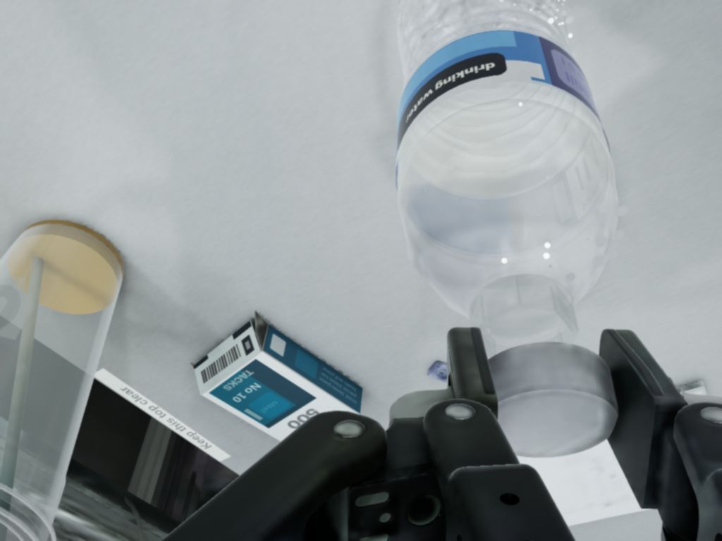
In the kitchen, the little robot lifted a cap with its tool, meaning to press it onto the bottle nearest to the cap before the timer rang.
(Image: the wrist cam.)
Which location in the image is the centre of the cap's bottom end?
(540, 378)

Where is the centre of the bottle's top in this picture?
(525, 338)

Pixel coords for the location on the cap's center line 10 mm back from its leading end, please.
(546, 418)

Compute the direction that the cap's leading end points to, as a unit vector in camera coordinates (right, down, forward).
[0.04, -0.75, 0.65]

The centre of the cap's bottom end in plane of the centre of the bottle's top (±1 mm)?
No

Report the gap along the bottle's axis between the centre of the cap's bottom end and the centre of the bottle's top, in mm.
11.6 mm

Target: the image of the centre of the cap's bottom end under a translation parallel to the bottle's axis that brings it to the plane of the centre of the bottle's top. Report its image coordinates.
(534, 339)

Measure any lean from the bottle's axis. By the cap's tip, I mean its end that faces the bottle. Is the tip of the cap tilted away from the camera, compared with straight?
No

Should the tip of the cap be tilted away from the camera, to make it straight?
Yes

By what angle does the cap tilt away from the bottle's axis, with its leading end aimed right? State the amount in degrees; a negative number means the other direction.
1

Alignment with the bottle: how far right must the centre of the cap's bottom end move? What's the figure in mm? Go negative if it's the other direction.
-2.0

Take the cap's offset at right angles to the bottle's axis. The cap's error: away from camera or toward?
Away from the camera.

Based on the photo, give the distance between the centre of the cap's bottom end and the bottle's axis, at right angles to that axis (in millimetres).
2.1 mm
